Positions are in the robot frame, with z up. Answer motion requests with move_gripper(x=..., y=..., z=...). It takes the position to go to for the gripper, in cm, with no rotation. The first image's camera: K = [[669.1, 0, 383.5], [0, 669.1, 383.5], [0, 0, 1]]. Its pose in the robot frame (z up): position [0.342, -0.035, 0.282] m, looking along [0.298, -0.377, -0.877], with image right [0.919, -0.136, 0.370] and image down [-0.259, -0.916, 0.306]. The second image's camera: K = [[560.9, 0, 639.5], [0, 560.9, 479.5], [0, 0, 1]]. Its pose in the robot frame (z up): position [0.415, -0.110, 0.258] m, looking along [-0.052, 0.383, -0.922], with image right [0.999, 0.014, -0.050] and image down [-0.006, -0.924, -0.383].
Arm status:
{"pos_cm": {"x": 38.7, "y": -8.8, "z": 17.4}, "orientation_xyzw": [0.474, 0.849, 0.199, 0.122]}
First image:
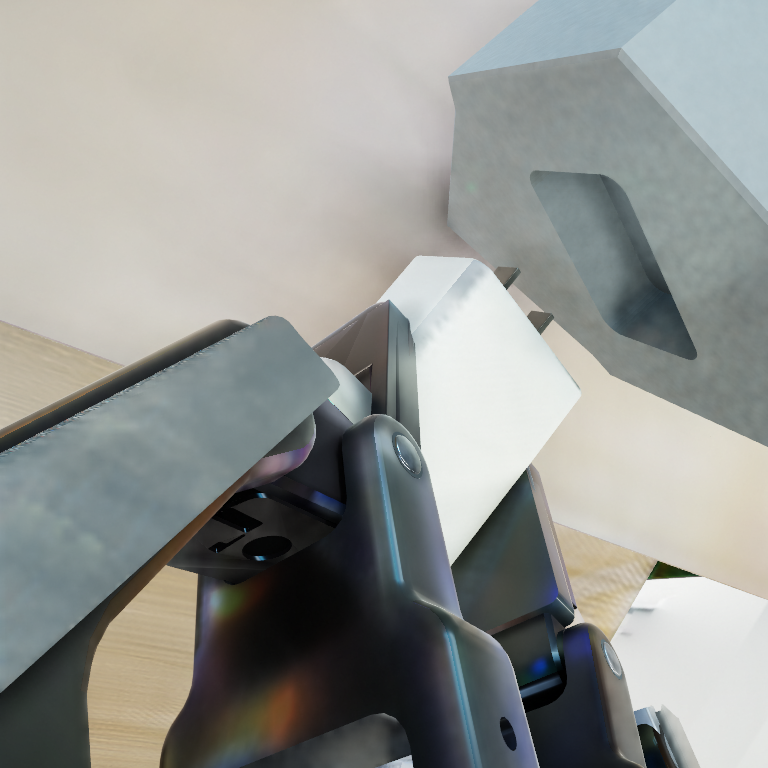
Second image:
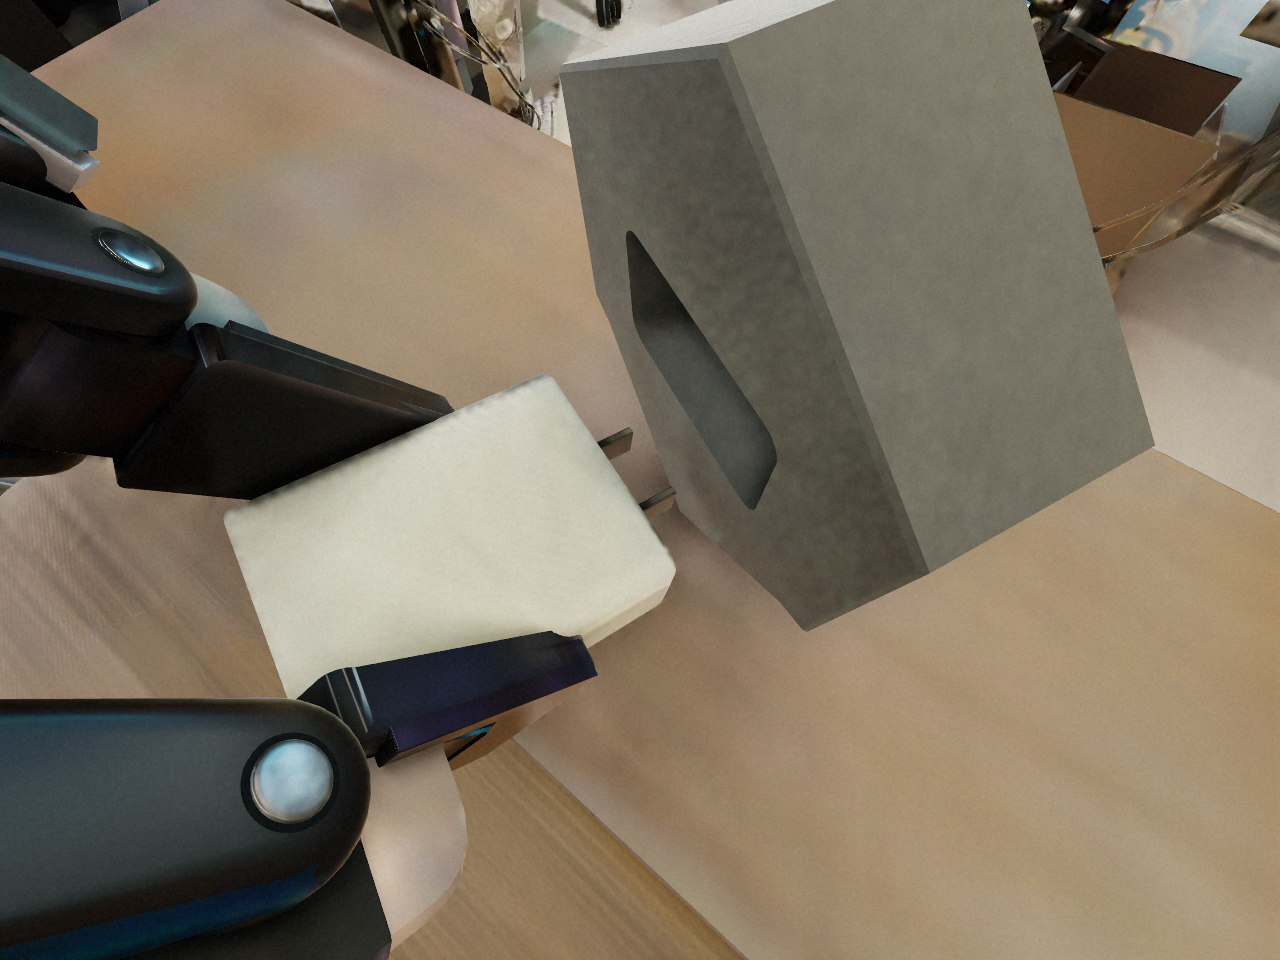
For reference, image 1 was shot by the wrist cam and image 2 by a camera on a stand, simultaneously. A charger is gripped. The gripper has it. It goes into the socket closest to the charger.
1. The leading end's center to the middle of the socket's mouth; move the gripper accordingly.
move_gripper(x=39.3, y=-8.2, z=19.1)
